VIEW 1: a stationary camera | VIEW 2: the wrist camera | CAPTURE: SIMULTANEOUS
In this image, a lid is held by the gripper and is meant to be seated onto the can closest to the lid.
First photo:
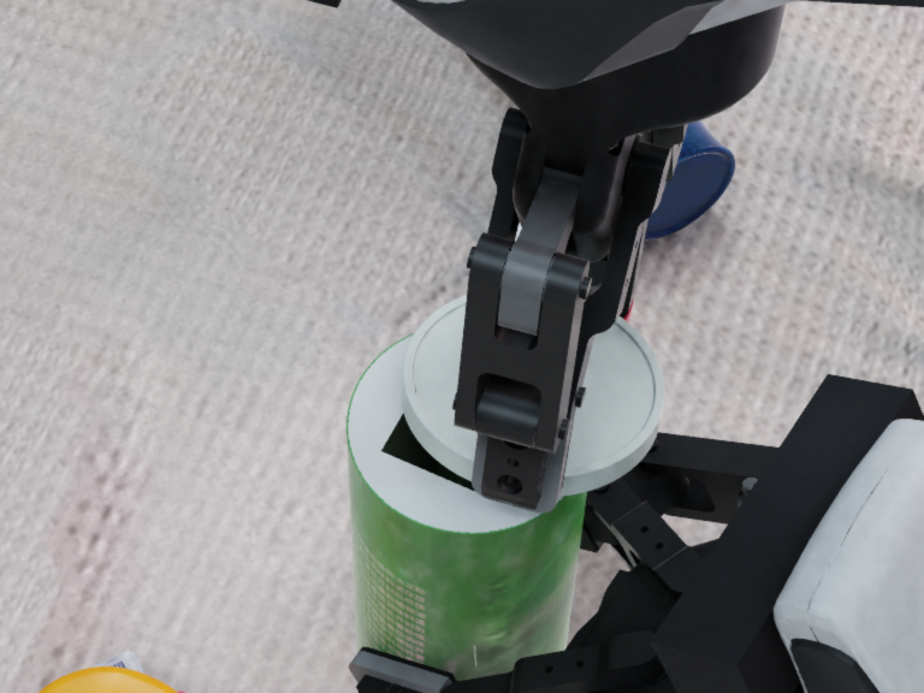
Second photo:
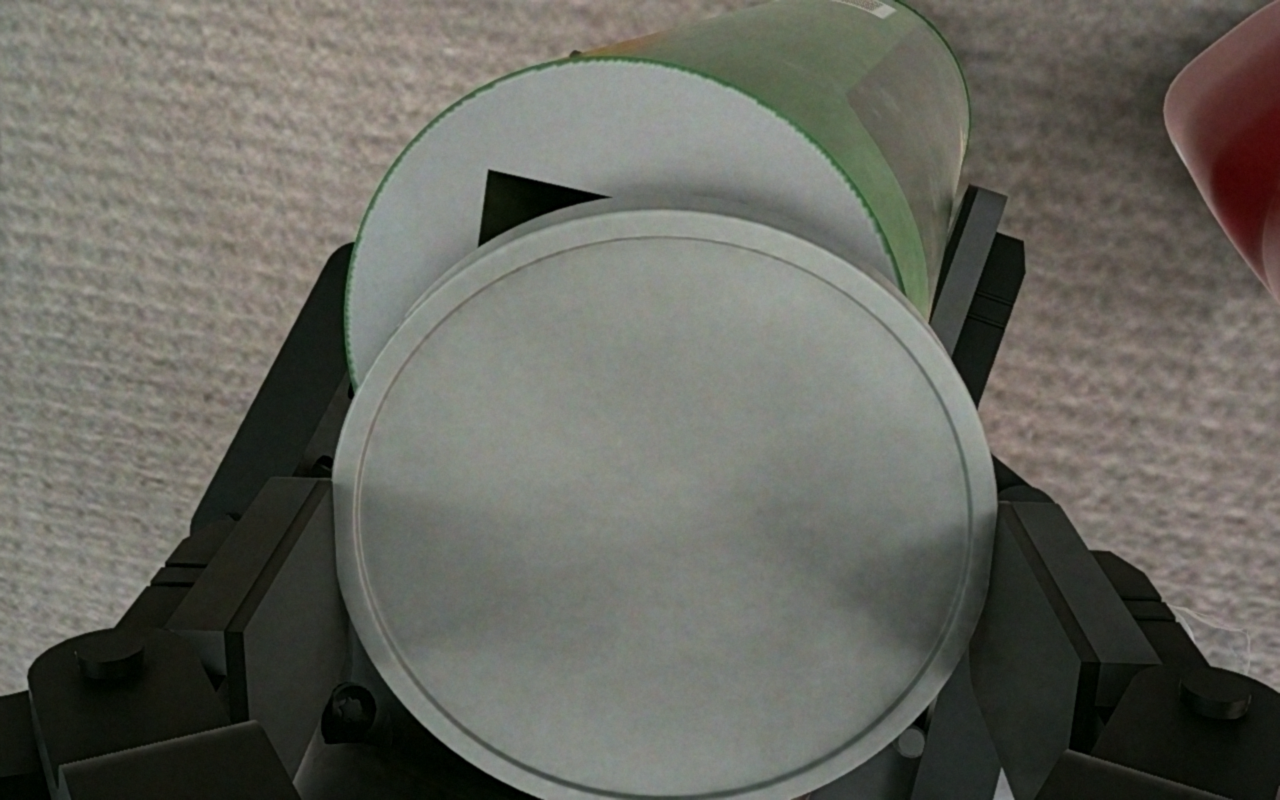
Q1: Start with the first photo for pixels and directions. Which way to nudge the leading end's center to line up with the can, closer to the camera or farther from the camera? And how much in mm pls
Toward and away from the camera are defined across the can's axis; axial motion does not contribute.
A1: 4.5 mm closer
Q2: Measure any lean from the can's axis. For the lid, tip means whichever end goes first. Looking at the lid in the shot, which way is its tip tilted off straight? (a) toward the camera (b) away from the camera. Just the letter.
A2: a
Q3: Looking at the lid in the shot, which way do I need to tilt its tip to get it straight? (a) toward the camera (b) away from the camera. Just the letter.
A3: b
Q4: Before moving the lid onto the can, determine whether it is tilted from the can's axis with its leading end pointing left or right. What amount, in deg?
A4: 2.7 deg left
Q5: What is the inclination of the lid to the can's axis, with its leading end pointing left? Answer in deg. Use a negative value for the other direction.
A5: 2.7
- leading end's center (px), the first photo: (530, 398)
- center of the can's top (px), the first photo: (470, 424)
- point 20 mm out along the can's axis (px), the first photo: (473, 384)
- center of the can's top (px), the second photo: (614, 358)
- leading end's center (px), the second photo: (662, 508)
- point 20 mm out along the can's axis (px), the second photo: (563, 415)
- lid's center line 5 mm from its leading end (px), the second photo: (661, 527)
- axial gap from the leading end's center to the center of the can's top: 8.1 mm
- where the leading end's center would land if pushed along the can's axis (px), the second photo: (678, 481)
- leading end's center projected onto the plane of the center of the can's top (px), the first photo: (529, 414)
